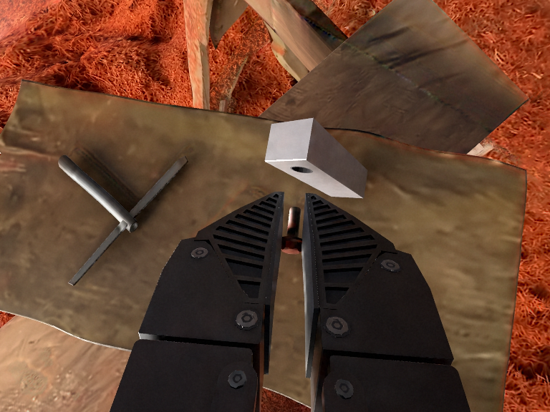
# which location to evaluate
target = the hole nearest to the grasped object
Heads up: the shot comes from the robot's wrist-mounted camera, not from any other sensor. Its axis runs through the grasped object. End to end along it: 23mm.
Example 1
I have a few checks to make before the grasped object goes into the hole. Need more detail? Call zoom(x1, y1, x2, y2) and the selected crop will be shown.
zoom(220, 140, 370, 290)
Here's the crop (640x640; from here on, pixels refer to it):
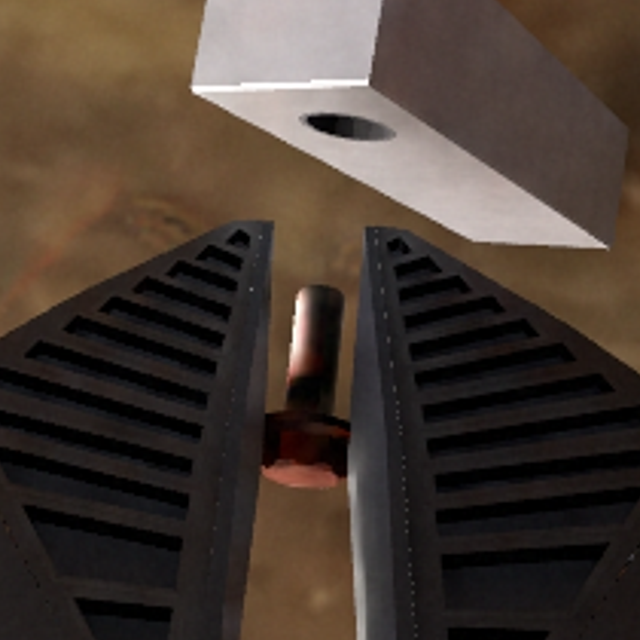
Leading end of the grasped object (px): (322, 292)
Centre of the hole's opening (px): (347, 127)
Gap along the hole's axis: 18.0 mm
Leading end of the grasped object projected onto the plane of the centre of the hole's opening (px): (346, 145)
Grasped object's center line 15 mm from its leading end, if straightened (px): (301, 419)
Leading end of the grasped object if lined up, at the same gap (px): (321, 284)
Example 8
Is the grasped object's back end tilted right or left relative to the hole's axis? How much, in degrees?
4° right
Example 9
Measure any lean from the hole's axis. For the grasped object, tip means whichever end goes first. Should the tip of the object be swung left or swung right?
It should be swung right.
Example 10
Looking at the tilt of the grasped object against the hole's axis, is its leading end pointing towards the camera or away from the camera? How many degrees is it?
19° away
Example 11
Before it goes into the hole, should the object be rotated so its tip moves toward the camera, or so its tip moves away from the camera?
It should be rotated so its tip moves toward the camera.
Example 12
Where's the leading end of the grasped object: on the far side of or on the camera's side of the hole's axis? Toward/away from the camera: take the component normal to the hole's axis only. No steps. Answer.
Far side
